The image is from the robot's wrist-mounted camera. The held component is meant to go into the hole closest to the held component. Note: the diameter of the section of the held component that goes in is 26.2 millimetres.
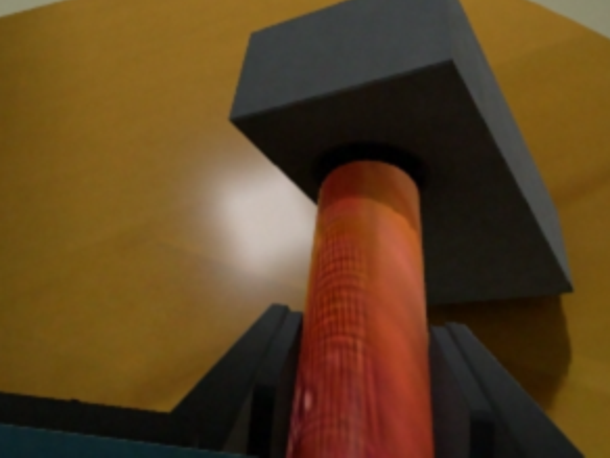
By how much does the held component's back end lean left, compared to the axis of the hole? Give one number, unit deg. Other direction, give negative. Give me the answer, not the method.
-1

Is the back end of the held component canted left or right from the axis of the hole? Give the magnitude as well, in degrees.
right, 1°

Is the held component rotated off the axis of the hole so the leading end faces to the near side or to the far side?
far side

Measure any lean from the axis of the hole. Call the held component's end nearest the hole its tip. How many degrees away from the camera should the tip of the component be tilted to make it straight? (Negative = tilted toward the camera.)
-13°

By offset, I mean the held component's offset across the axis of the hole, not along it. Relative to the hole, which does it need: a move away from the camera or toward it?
toward

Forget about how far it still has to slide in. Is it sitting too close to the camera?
No
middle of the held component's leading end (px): (368, 195)
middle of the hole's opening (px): (370, 175)
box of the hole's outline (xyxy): [315, 144, 426, 202]
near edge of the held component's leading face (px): (370, 159)
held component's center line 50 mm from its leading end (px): (364, 398)
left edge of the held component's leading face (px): (319, 192)
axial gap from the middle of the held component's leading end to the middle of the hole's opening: 3.4 mm
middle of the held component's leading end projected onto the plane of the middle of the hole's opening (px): (369, 183)
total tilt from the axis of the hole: 13°
